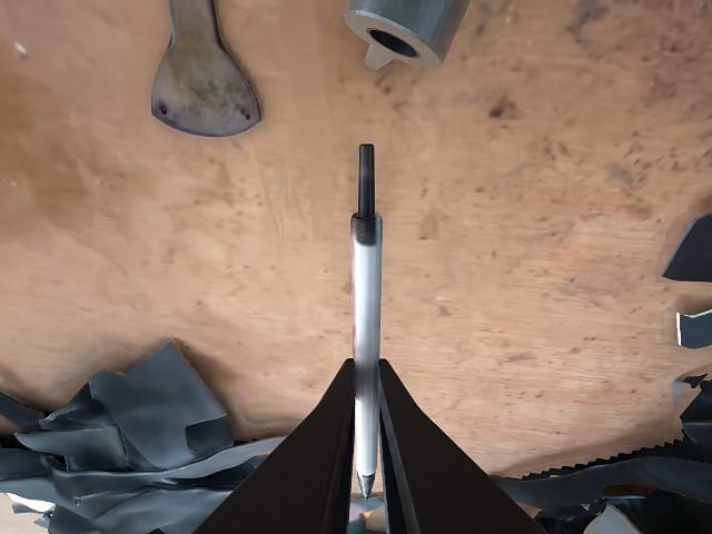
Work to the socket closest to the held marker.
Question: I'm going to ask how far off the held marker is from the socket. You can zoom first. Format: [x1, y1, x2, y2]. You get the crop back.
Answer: [130, 0, 470, 340]
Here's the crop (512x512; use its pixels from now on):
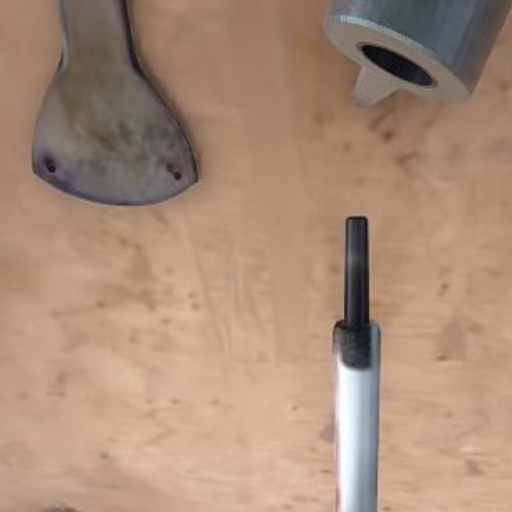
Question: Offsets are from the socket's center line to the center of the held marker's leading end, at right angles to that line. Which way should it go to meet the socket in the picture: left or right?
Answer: Left
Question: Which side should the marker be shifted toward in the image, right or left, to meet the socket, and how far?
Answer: Left, 2.6 mm
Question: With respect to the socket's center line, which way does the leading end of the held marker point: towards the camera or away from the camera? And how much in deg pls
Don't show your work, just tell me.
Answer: away, 3°
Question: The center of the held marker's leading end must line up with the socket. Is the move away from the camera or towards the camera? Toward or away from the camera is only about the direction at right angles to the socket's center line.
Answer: away
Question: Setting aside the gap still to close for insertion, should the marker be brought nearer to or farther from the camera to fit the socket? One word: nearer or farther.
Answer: farther
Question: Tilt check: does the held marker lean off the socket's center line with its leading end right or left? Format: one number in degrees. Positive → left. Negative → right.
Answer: 23
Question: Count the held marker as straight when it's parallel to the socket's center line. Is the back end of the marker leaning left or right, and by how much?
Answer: Right, 23°
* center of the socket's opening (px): (397, 66)
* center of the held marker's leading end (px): (356, 216)
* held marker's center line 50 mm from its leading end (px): (356, 467)
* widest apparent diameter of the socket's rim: 79 px
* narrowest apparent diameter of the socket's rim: 20 px
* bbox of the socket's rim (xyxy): [361, 45, 432, 85]
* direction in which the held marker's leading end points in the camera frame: [-0.01, -0.92, -0.39]
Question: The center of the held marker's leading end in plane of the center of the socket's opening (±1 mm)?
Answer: no
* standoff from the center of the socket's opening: 22.3 mm
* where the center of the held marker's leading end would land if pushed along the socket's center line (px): (414, 69)
